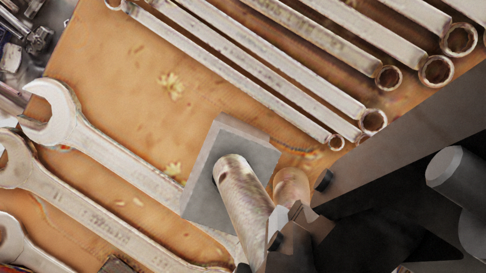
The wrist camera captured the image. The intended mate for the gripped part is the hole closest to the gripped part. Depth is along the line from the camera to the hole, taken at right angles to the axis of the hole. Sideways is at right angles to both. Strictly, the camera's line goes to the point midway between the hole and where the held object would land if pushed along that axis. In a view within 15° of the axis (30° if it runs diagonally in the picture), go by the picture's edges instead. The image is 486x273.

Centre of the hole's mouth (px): (233, 177)
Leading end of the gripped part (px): (231, 171)
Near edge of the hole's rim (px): (223, 159)
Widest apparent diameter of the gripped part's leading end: 38 px
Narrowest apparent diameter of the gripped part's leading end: 34 px
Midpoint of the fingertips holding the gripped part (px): (280, 265)
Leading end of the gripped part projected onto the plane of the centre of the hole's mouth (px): (229, 168)
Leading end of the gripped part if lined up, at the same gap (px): (235, 180)
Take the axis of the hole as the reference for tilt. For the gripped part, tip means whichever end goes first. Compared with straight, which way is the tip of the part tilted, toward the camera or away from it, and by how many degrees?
Toward the camera, 6°
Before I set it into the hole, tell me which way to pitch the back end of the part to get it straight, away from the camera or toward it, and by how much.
Toward the camera by 6°
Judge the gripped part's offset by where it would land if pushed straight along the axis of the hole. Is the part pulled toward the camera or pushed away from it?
pulled
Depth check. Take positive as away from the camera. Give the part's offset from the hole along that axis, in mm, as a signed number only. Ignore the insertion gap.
-6
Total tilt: 6 degrees
